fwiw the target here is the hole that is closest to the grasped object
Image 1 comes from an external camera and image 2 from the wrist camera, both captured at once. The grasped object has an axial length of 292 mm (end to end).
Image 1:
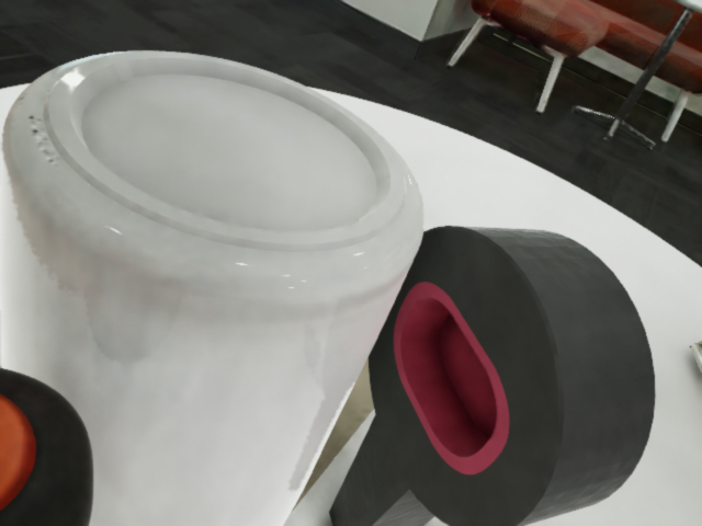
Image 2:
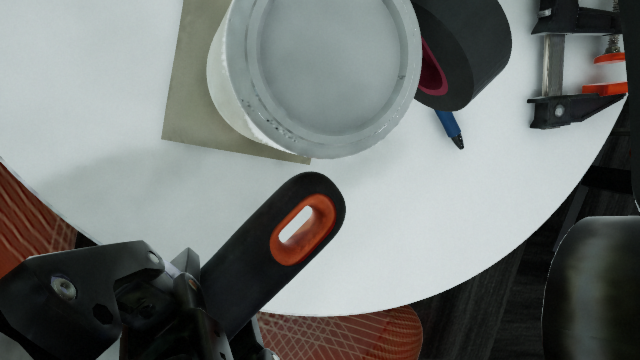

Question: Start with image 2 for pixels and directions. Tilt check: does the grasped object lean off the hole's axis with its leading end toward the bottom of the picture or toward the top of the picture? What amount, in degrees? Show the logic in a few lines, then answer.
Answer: Leading end at [334, 185]
50 mm back along its center line: [260, 253]
If it were straight, that would be at [261, 253]
The difference has a component of 1.5 px toward the top of the picture
At about 2.03 px/mm, that's 1.5 / 2.03 = 0.7 mm
Its tail end leans asin(0.7 / 50) = 1° that way, so its leading end points toward the bottom of the picture
Answer: down, 1°

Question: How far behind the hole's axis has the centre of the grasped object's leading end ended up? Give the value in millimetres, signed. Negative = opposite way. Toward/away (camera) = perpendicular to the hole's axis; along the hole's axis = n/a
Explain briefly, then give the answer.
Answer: Image 2: leading end at [334, 185], hole at [415, 60]
Image 1: leading end at [92, 483], hole at [442, 374]
Let g be the gap along the axis, d the offset away from image 2's camera, and s the offset downward in image 2
s ≈ 18.6 mm
In image 2 it looks 67.7 mm out along the axis: 0.87 g + 0.49 d - 0.02 s = 67.7
In image 1 it looks 10.1 mm across the axis (down is positive): 0.81 d + 0.58 s = 10.1
Solving: g = 78.7 mm, d = -0.8 mm
Answer: -0.8

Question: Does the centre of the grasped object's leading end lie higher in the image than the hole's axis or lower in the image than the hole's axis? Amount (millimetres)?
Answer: lower, 18.6 mm

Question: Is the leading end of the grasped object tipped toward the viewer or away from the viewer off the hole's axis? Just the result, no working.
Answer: away
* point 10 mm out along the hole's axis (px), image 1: [408, 378]
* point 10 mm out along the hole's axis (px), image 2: [403, 72]
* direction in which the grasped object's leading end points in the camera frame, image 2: [0.73, -0.66, 0.17]
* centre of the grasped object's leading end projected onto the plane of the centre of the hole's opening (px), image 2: [440, 85]
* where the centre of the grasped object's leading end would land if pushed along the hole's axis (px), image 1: [492, 416]

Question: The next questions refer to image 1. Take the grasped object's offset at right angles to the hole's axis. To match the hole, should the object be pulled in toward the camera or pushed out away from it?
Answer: Pushed out
